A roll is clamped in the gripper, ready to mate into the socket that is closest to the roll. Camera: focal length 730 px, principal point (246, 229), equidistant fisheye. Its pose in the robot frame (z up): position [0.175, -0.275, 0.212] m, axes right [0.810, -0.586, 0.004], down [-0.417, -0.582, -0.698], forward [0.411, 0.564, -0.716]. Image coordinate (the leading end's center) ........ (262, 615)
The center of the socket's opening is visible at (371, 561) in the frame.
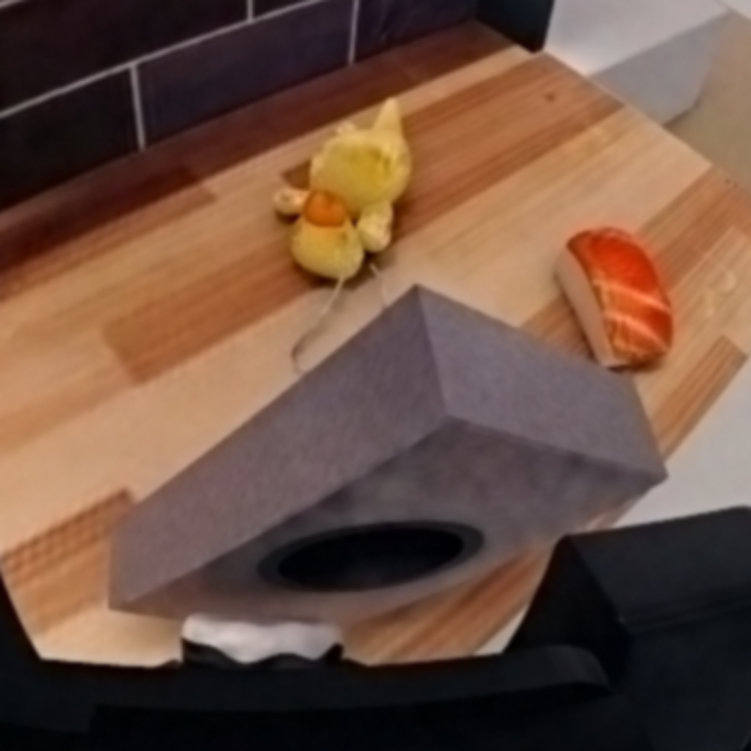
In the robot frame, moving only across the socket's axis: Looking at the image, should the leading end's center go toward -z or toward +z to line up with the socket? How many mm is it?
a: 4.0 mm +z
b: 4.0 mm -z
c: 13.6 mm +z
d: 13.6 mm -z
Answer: c
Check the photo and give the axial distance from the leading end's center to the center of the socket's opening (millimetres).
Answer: 6.6 mm
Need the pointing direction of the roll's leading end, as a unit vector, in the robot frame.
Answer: [0.60, 0.75, 0.27]
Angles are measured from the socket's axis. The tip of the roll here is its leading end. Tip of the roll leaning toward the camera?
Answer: Yes
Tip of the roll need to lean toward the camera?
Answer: No
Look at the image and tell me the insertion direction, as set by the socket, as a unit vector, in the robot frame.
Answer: [0.55, 0.83, 0.00]
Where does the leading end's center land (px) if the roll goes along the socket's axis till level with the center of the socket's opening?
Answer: (260, 587)
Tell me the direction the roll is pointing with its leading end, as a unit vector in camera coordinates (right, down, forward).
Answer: [0.04, -0.88, 0.47]
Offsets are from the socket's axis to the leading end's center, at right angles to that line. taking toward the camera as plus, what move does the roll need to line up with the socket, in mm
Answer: +11.1 mm
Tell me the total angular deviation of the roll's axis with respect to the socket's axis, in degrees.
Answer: 17°
